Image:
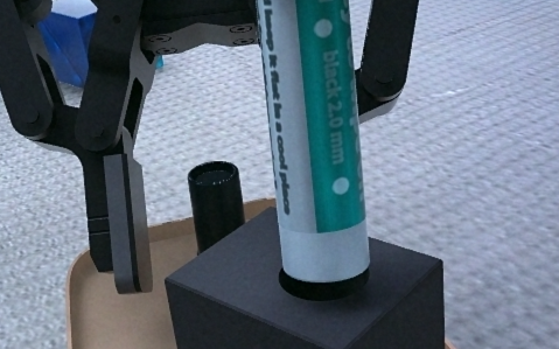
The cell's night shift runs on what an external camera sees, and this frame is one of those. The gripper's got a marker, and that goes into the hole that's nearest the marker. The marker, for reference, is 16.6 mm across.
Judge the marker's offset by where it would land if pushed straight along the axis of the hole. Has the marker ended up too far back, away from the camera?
No
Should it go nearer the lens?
No
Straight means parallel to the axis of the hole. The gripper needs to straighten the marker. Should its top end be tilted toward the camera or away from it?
toward
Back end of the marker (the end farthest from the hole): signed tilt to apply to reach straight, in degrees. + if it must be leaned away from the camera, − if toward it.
-10°
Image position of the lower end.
(326, 265)
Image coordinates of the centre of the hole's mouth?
(323, 274)
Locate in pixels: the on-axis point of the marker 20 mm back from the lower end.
(317, 166)
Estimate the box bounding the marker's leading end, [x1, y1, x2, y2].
[283, 249, 370, 283]
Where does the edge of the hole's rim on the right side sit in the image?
(369, 270)
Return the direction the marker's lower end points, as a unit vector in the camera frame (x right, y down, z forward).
[0.12, 0.96, 0.26]
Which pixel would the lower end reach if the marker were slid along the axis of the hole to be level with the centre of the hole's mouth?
(328, 286)
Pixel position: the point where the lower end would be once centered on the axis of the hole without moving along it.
(321, 253)
